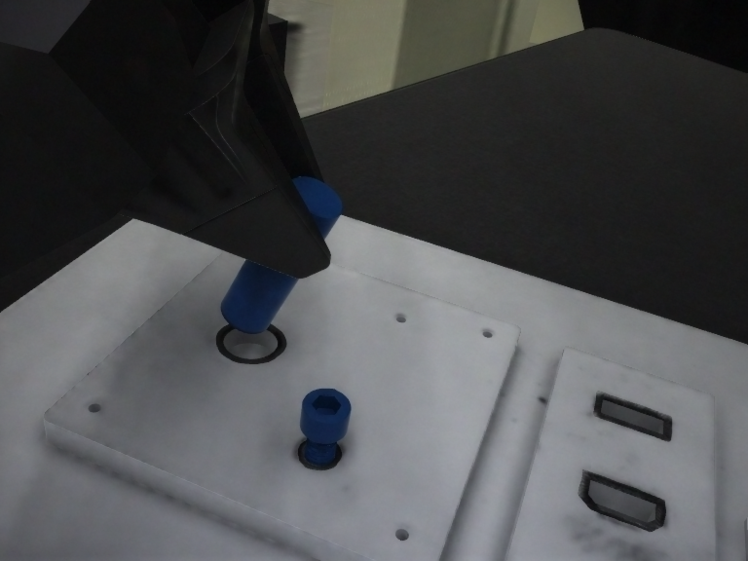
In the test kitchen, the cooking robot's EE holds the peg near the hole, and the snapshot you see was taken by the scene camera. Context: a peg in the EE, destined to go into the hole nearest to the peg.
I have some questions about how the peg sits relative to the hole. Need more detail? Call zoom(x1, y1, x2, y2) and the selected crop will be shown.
zoom(90, 120, 380, 410)
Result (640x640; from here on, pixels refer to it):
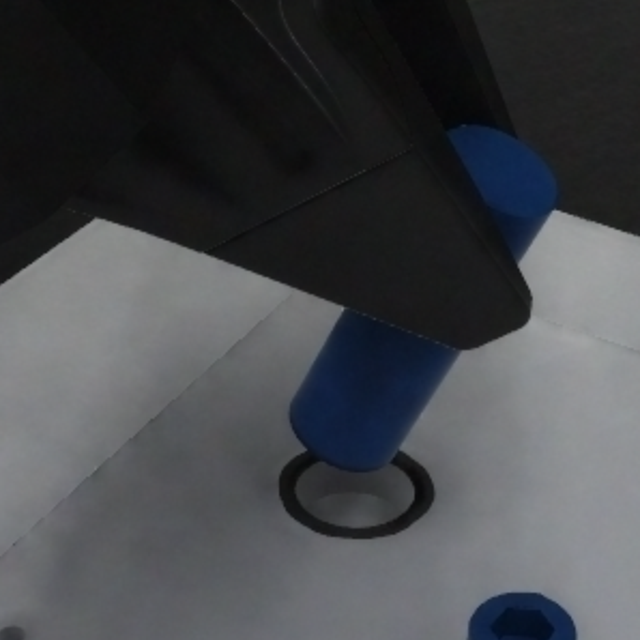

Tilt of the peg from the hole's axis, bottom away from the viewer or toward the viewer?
away

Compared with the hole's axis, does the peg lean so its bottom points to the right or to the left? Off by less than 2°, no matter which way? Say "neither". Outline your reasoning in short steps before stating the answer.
Bottom at (342,429)
30 mm back along its center line: (434,278)
If it were straight, that would be at (352,242)
The difference has a component of 83.4 px to the right
At about 7.99 px/mm, that's 83.4 / 7.99 = 10.4 mm
Its rear end leans asin(10.4 / 30) = 20° that way, so its bottom points to the left
So: left

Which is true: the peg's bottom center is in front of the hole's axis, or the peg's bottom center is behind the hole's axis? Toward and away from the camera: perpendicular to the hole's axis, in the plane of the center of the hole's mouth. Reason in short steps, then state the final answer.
Bottom at (342,429), hole at (355,488)
Gap along the axis ≈ 13.0 mm
Pushed straight in, it lands at (338,501)
Its miss has a component of 13.9 px toward the viewer
Scale that way ≈ 4.57 px/mm
Offset = 13.9 / 4.57 = 3.0 mm
So: in front
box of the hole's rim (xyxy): [295, 451, 415, 527]
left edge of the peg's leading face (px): (287,412)
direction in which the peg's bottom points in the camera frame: [-0.48, 0.66, 0.57]
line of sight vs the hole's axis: 50°
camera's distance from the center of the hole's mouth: 24.2 cm
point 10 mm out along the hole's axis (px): (358,433)
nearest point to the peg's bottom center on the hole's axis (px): (359,416)
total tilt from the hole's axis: 22°
